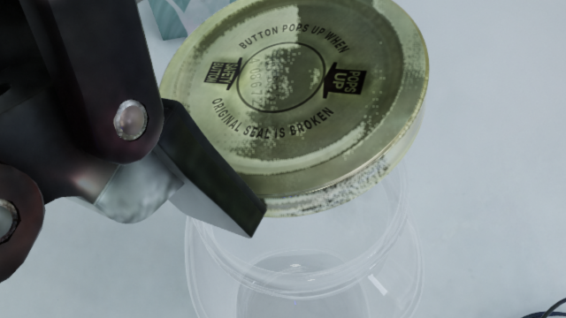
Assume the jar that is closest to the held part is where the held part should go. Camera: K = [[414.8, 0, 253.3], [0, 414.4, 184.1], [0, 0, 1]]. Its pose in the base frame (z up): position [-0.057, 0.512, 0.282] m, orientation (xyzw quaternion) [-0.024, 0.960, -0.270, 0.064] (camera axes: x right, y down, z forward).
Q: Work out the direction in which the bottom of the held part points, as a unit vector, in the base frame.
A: [-0.15, -0.07, -0.99]

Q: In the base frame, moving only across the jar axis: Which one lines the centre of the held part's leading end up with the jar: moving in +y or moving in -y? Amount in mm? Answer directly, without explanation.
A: +y, 13 mm

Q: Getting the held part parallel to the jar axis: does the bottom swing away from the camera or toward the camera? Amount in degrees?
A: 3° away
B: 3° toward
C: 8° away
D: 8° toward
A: B

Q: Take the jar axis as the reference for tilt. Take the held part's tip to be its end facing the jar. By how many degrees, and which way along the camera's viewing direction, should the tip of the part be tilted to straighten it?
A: 3° toward the camera

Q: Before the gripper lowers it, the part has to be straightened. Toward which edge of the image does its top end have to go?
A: Right

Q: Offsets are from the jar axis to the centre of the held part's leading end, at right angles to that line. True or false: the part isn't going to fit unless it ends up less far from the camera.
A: True

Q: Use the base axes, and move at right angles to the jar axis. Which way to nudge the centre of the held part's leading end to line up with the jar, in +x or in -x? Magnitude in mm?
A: -x, 1 mm

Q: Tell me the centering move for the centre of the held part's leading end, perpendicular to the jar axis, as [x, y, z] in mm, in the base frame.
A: [-1.4, 12.8, 0.0]
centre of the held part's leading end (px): [289, 101]
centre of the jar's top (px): [294, 175]
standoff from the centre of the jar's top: 15 mm
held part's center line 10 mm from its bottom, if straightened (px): [287, 72]
